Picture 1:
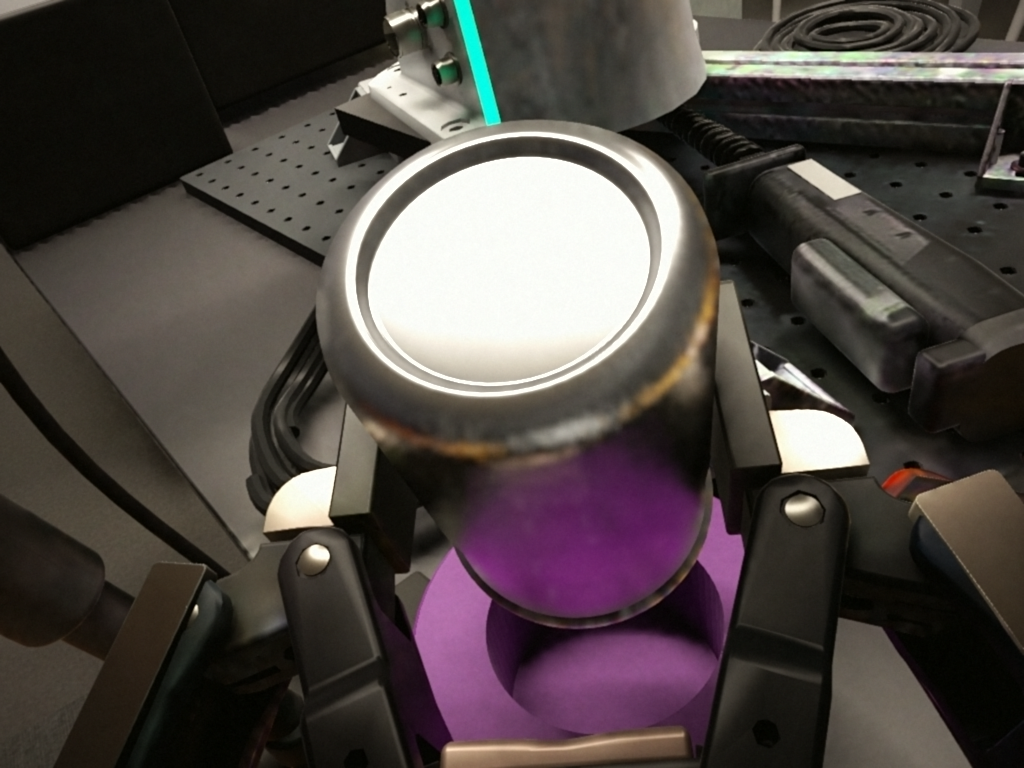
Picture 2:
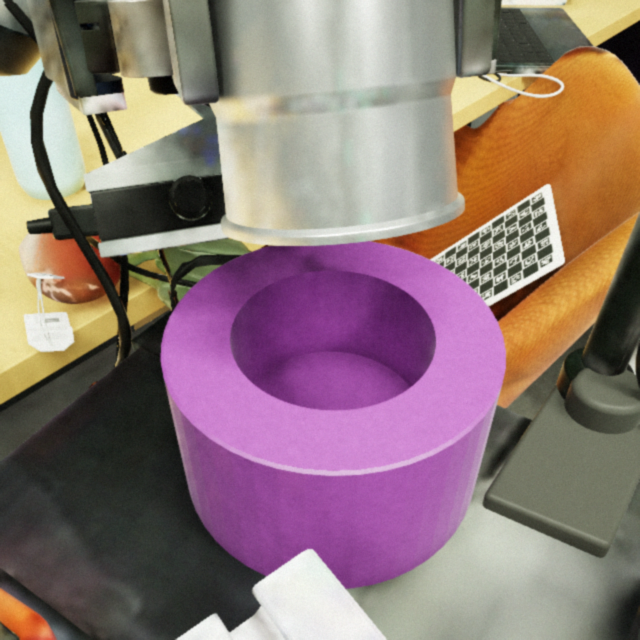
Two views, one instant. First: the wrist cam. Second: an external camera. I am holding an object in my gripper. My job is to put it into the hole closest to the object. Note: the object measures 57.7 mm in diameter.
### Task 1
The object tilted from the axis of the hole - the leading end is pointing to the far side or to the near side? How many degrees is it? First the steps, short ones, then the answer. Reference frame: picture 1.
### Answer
If it were straight, the object would be seen about 43° from end-on
It's seen about 22° from end-on
Its back end leans 43 - 22 = 21° to the near side, so its leading end points to the far side
So: 21 deg to the far side

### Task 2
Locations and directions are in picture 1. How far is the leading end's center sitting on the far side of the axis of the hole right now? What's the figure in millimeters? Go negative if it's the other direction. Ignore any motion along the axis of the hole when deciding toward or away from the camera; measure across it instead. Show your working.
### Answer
Picture 1: leading end at (575, 492), hole at (601, 617)
Picture 2: leading end at (341, 214), hole at (332, 332)
Let g be the gap along the axis, d the offset away from picture 1's camera, and s the offset to the right in picture 1
s ≈ -0.1 mm
In picture 1 it looks 26.5 mm out along the axis: 0.56 g + 0.83 d = 26.5
In picture 2 it looks 28.3 mm out along the axis: 0.74 g - 0.62 d - 0.26 s = 28.3
Solving: g = 41.5 mm, d = 3.9 mm
So: 3.9
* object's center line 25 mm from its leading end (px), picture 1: (561, 445)
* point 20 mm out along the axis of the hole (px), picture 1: (591, 567)
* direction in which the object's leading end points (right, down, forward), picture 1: [0.18, 0.47, 0.86]
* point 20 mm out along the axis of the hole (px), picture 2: (333, 276)
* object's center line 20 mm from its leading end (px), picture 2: (334, 128)
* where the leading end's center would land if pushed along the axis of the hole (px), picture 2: (338, 341)
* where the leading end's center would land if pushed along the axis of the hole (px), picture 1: (598, 603)
